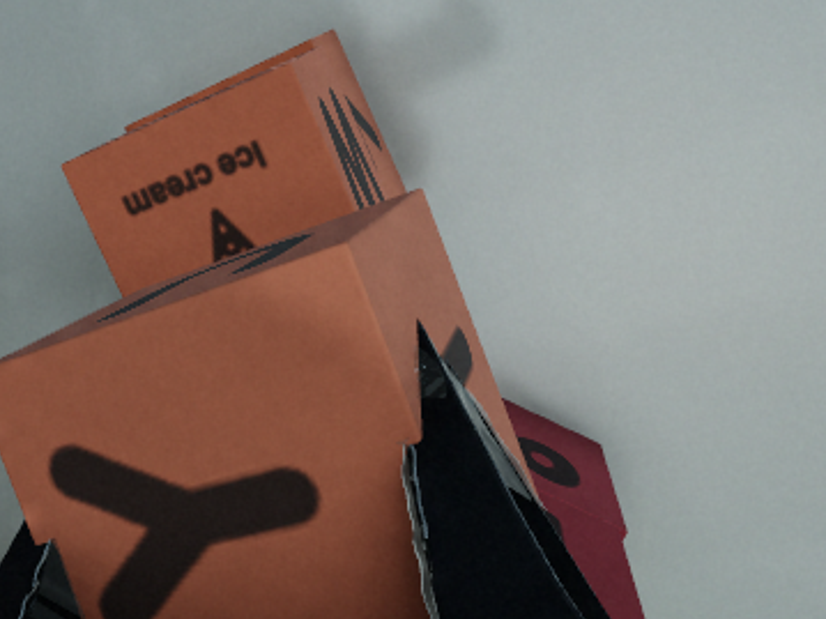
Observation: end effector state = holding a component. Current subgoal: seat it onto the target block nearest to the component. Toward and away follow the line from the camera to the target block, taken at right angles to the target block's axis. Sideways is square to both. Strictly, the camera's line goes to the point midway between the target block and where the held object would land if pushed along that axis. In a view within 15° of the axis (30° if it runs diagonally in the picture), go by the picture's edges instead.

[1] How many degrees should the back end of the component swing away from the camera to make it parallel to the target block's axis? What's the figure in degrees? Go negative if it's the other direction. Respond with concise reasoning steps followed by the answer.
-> If it were straight, the component would be seen about 23° from end-on
It's seen about 22° from end-on
Its back end leans 23 - 22 = 1° closer to the camera, so its leading end points farther from the camera
Final answer: +1
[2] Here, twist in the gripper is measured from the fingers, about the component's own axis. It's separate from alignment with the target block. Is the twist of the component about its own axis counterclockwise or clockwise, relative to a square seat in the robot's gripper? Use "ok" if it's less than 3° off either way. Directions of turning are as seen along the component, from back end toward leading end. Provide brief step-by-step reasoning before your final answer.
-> Across its leading end, its midline runs from [272, 240] to [385, 536]
Square in the fingers, that would run from [272, 241] to [386, 536]
So it's rolled about 0°
Final answer: ok
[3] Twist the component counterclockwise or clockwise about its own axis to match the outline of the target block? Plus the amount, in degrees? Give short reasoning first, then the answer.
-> Across its leading end, its midline runs from [272, 240] to [385, 536]
Matched to the target block, that would run from [269, 242] to [388, 535]
So it's rolled about 1° clockwise
Final answer: 1° counterclockwise
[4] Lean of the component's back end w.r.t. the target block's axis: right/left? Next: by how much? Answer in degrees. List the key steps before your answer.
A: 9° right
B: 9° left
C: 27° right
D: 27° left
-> Leading end at [329, 389]
30 mm back along its center line: [273, 458]
If it were straight, that would be at [302, 478]
The difference has a component of 35.4 px left
At about 7.86 px/mm, that's 35.4 / 7.86 = 4.5 mm
Its back end leans asin(4.5 / 30) = 9° that way, so its leading end points right
Final answer: B
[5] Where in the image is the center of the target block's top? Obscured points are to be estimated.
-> [224, 234]
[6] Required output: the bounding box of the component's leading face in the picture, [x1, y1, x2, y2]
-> [138, 186, 540, 570]
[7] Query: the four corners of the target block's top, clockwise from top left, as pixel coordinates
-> [57, 164], [291, 60], [397, 306], [165, 391]
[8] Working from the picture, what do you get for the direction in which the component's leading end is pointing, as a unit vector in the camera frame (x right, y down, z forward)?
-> [0.31, -0.15, 0.94]
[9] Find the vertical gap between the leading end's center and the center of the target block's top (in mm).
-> 37.5
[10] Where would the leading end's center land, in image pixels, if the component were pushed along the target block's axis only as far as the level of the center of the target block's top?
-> [352, 314]
